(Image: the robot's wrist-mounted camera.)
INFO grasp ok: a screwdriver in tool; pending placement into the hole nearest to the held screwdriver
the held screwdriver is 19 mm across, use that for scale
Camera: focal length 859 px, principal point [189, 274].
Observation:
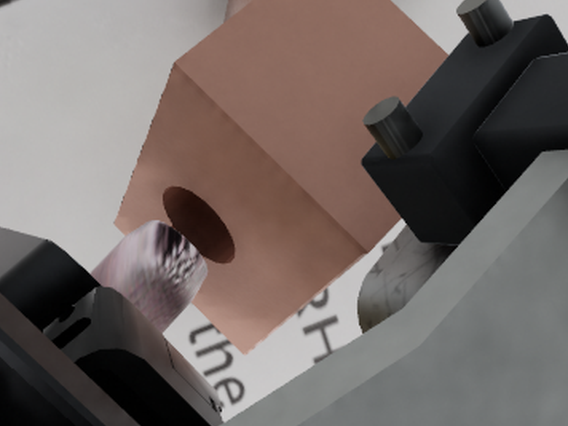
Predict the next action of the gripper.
Swing the screwdriver's rear end 4.5 deg toward the top of the picture and 9.5 deg nearer to the camera, pivoting on its leading end. Then slide it straight in.
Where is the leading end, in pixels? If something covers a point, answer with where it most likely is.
[183, 241]
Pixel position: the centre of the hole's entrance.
[198, 225]
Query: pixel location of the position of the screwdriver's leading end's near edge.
[191, 235]
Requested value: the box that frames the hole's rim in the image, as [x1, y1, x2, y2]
[162, 186, 235, 263]
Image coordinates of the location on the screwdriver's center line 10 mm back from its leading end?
[151, 276]
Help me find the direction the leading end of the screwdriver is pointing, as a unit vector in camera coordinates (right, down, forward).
[0.66, -0.72, 0.22]
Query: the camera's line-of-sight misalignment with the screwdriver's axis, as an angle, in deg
75.8
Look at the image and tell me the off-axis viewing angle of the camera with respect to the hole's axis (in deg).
64.8
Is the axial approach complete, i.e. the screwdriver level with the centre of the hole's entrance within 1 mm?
No
